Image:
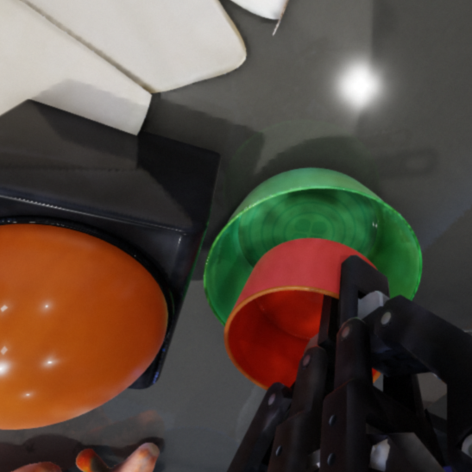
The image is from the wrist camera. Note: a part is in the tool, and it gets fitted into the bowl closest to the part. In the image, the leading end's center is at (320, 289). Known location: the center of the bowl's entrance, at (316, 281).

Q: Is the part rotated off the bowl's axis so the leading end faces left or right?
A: right

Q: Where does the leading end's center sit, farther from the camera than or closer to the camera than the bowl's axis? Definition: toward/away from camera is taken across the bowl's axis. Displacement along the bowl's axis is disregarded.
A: closer
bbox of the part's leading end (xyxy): [257, 236, 386, 335]
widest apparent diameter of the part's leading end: 131 px
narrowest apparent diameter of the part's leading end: 96 px
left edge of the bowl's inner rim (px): (209, 299)
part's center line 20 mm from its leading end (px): (314, 320)
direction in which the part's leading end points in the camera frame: [0.14, -0.48, 0.86]
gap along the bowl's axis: 11.3 mm
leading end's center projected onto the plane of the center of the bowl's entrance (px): (318, 274)
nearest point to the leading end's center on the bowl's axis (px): (319, 296)
